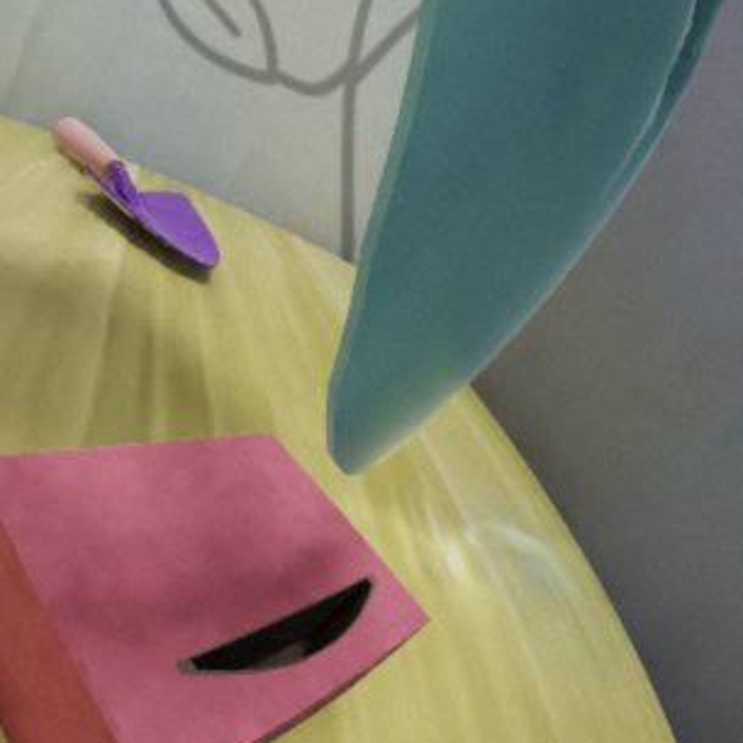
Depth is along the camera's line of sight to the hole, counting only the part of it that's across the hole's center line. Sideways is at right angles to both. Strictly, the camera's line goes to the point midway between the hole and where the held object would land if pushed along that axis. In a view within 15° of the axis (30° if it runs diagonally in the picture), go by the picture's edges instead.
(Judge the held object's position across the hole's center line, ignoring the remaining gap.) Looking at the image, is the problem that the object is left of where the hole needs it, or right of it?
It's left of it.

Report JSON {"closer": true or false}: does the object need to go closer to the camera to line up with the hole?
{"closer": true}

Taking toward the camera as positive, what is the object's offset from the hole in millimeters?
-3.8 mm

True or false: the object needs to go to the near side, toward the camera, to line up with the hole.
True

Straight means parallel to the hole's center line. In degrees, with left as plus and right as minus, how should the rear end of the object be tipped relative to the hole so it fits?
+4°
